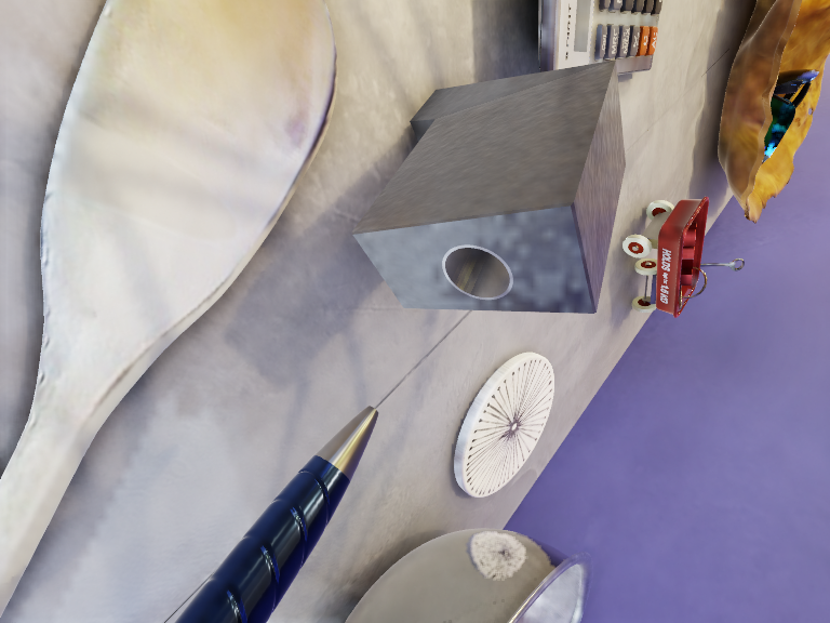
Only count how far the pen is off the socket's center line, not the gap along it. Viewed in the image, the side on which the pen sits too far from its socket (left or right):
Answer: Left
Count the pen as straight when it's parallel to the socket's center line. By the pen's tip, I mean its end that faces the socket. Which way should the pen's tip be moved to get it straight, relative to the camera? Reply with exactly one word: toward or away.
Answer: toward
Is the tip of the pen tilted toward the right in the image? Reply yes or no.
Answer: yes
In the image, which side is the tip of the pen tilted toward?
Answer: Right
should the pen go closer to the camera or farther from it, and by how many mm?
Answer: closer to the camera, 9.3 mm
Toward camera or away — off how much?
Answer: 9.3 mm away from the camera.
